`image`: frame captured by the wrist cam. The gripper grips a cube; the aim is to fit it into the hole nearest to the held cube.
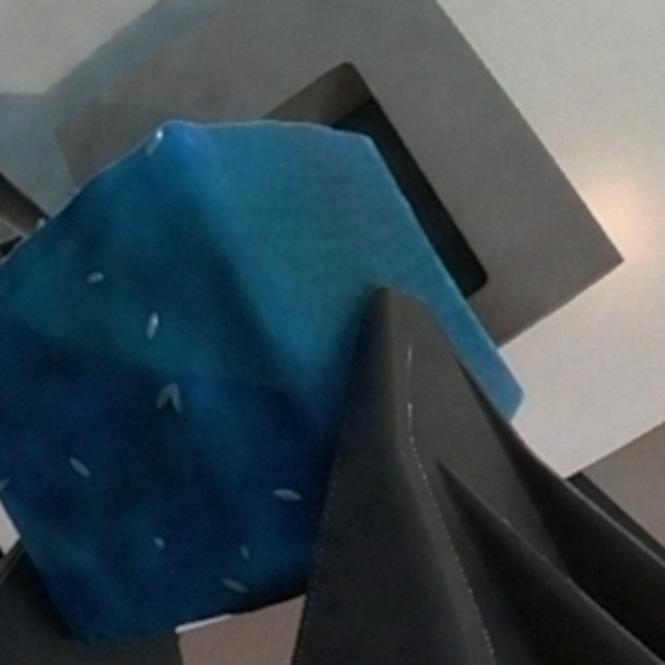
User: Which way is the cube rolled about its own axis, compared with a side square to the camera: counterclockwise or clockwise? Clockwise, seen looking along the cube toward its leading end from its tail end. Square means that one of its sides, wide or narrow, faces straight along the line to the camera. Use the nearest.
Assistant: Counterclockwise
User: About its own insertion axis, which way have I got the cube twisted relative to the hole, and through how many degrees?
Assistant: Clockwise, through 3 degrees.
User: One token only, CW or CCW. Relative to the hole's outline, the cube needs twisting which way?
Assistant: CCW
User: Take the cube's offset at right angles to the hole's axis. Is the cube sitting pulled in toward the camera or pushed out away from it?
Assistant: Pulled in toward the camera, 12.6 mm.
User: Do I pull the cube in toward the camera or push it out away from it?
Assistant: Push it out away from the camera, 12.6 mm.
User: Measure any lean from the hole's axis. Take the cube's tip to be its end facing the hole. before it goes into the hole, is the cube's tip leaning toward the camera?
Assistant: yes
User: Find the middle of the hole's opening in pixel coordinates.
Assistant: (297, 243)
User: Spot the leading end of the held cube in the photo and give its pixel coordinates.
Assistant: (315, 339)
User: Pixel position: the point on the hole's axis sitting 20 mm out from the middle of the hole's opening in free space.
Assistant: (263, 232)
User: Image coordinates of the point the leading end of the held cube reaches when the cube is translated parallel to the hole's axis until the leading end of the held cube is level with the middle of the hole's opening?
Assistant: (341, 337)
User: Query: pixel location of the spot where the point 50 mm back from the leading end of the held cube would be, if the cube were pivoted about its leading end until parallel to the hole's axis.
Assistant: (195, 343)
